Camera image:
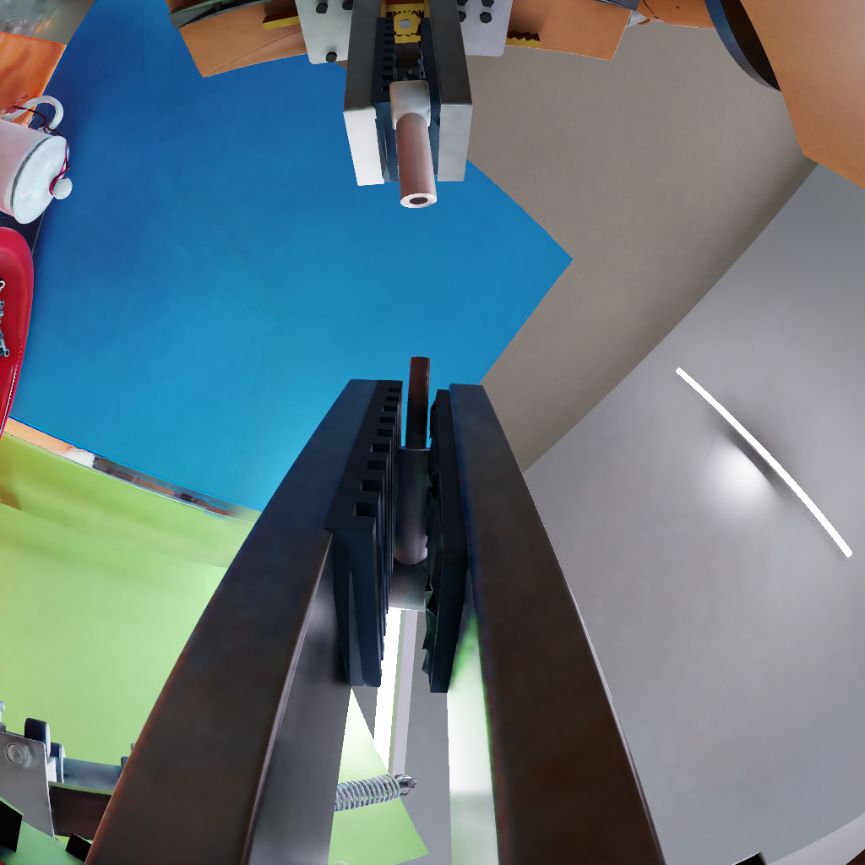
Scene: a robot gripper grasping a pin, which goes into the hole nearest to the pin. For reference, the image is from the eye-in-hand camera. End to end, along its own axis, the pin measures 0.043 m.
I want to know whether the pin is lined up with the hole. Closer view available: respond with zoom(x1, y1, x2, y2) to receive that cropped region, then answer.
zoom(110, 80, 630, 600)
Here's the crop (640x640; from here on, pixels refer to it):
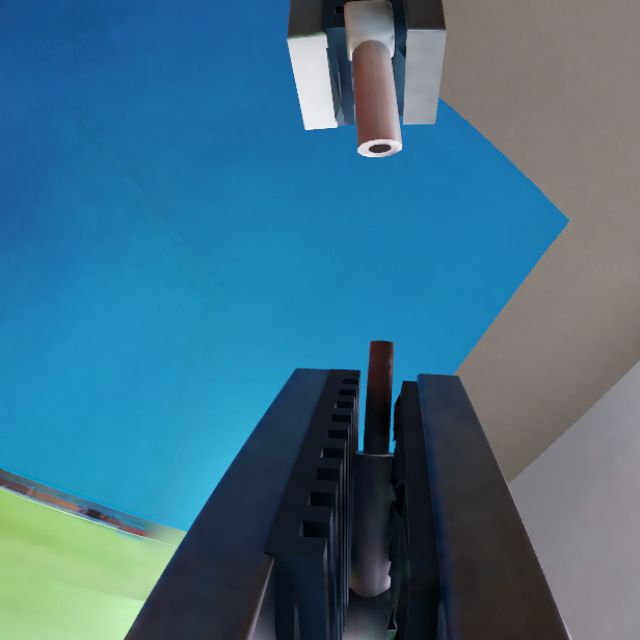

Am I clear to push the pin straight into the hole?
Not yet. Swing the pin's back end 6° right, pivoting on its leading end. Shift the pin 1 mm right and 2 mm to the far side. Then slide it straight in.

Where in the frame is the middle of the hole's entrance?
(380, 147)

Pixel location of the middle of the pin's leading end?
(382, 339)

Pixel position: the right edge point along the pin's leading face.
(394, 340)

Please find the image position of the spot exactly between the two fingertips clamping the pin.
(373, 451)

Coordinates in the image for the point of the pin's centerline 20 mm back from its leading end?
(373, 492)

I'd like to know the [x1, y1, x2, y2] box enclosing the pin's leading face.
[369, 338, 394, 341]

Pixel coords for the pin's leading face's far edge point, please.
(382, 341)

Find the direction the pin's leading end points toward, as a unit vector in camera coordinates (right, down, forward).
[0.06, -1.00, -0.07]

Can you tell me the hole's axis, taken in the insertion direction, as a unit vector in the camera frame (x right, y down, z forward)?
[-0.04, -1.00, -0.08]

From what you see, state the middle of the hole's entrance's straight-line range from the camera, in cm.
7.8 cm

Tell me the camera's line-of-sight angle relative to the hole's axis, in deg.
63

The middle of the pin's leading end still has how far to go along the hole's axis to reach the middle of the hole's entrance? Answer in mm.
29 mm

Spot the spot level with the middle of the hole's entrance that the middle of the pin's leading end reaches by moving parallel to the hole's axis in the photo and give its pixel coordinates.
(373, 141)

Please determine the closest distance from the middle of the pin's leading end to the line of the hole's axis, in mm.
2
